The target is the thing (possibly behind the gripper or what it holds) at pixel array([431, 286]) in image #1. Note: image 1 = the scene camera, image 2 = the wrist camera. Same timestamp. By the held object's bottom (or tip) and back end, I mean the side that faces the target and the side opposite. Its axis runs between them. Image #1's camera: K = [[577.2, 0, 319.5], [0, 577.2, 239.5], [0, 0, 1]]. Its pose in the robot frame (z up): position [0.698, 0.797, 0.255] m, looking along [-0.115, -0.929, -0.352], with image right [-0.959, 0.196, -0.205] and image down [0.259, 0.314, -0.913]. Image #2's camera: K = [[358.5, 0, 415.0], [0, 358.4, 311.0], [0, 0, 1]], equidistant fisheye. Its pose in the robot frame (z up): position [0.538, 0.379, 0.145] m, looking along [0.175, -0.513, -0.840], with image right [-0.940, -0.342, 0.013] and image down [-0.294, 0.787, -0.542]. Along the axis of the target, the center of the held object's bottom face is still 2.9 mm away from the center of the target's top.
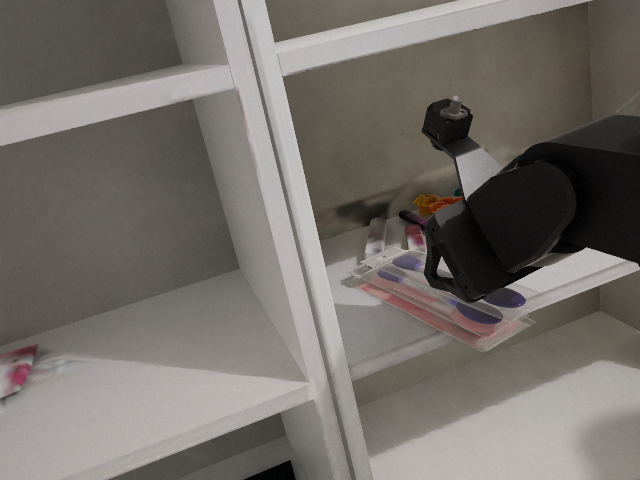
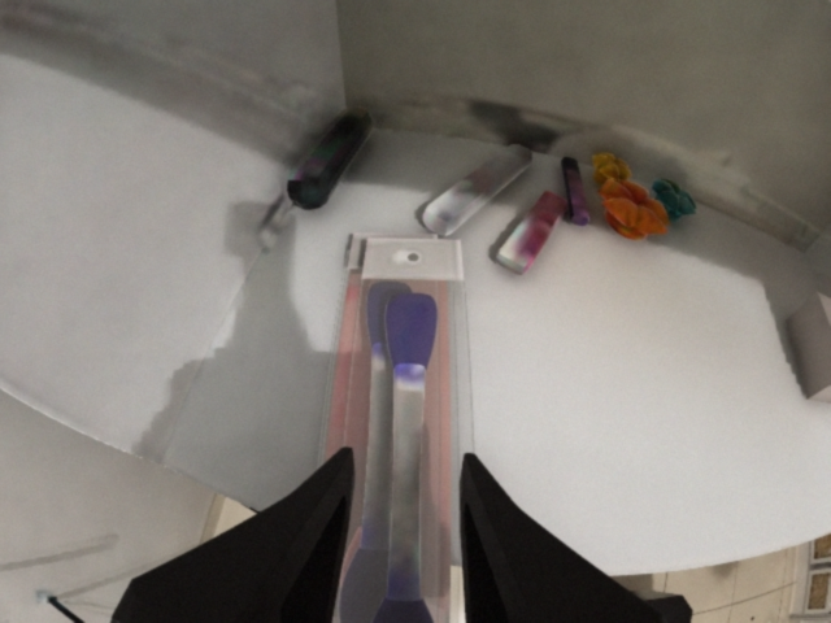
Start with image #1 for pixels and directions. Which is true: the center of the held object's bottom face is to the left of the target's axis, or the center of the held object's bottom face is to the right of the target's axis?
right
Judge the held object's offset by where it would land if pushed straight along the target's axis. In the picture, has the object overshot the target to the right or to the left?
It has overshot to the right.
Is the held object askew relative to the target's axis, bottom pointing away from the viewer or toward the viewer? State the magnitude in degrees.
1° toward
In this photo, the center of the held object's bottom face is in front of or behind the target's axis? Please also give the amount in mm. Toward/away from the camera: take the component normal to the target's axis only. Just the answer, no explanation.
5.4 mm behind
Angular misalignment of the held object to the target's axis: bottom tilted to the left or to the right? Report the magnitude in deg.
1° right
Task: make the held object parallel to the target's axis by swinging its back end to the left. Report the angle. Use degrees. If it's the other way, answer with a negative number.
-1
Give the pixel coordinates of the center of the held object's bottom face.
(440, 279)
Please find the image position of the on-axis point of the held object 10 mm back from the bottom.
(438, 269)
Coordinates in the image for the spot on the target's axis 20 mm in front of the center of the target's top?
(428, 265)
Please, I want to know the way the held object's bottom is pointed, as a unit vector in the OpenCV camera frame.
[0.22, 0.92, 0.34]
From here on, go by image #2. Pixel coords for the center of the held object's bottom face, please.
(407, 448)
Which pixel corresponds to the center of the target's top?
(378, 446)
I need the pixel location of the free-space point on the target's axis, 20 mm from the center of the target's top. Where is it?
(373, 433)
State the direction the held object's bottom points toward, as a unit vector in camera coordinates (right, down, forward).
[-0.01, 0.56, 0.83]
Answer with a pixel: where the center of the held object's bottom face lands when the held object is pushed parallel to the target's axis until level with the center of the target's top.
(407, 449)
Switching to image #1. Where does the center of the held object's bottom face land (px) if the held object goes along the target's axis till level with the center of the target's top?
(440, 282)
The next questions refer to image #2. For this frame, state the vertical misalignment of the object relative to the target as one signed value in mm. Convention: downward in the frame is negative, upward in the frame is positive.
-1.0 mm
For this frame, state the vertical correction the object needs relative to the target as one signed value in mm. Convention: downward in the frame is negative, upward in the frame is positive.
+1.0 mm
